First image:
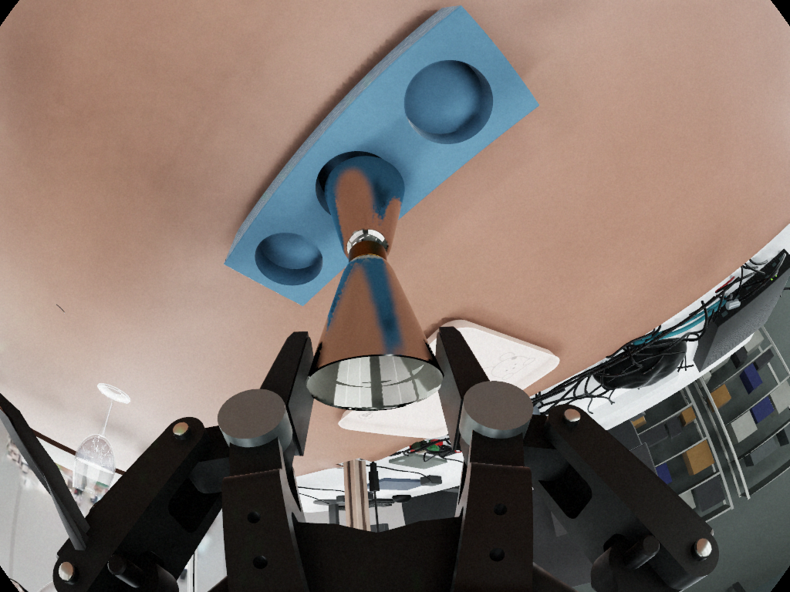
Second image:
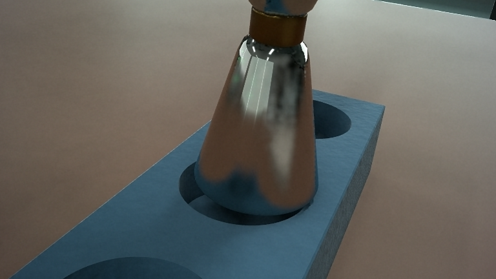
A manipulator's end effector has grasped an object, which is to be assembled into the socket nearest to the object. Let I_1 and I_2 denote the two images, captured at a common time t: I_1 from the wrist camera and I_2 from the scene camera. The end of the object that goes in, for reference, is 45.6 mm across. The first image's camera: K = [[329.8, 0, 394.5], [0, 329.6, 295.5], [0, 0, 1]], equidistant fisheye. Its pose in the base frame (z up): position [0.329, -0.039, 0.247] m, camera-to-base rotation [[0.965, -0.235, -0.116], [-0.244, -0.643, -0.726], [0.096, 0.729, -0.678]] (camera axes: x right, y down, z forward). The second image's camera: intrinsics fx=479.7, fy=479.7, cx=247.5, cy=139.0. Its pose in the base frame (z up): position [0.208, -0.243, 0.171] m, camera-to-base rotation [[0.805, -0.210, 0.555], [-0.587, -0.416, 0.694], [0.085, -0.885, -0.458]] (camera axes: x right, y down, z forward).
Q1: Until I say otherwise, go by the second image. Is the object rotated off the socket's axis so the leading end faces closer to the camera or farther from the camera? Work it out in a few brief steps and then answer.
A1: If it were straight, the object would be seen about 59° from end-on
It's seen about 55° from end-on
Its back end leans 59 - 55 = 4° closer to the camera, so its leading end points farther from the camera
Final answer: farther
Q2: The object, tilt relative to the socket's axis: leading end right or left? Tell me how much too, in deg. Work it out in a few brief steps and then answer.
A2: Leading end at (256,174)
50 mm back along its center line: (274,45)
If it were straight, that would be at (271,41)
The difference has a component of 3.8 px right
At about 3.16 px/mm, that's 3.8 / 3.16 = 1.2 mm
Its back end leans asin(1.2 / 50) = 1° that way, so its leading end points left
Final answer: left, 1 degree
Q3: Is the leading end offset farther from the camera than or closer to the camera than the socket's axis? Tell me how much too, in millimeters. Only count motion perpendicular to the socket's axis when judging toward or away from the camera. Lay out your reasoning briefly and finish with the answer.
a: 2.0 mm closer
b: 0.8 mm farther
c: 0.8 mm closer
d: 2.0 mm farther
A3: The second image: leading end at (256,174), socket at (244,184)
The first image: leading end at (364,191), socket at (356,188)
Let g be the gap along the axis, d the offset away from the second image's camera, and s the offset to the right in the second image
s ≈ 4.1 mm
In the second image it looks 4.1 mm out along the axis: 0.84 g + 0.54 d - 0.01 s = 4.1
In the first image it looks 1.4 mm out along the axis: 0.47 g - 0.82 d + 0.33 s = 1.4
Solving: g = 3.6 mm, d = 2.0 mm
Final answer: d
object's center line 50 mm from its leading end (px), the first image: (367,250)
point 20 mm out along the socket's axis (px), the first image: (356,206)
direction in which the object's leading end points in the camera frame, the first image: [-0.09, -0.77, 0.63]
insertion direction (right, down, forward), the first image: [-0.10, -0.73, 0.68]
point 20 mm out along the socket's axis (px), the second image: (248,136)
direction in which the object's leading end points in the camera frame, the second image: [-0.11, 0.85, 0.51]
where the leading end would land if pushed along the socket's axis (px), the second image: (255,183)
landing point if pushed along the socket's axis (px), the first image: (364,188)
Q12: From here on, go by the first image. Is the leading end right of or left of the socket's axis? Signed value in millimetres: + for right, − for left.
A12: +4.6
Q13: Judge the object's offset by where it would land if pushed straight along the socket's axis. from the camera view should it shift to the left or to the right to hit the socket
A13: to the left
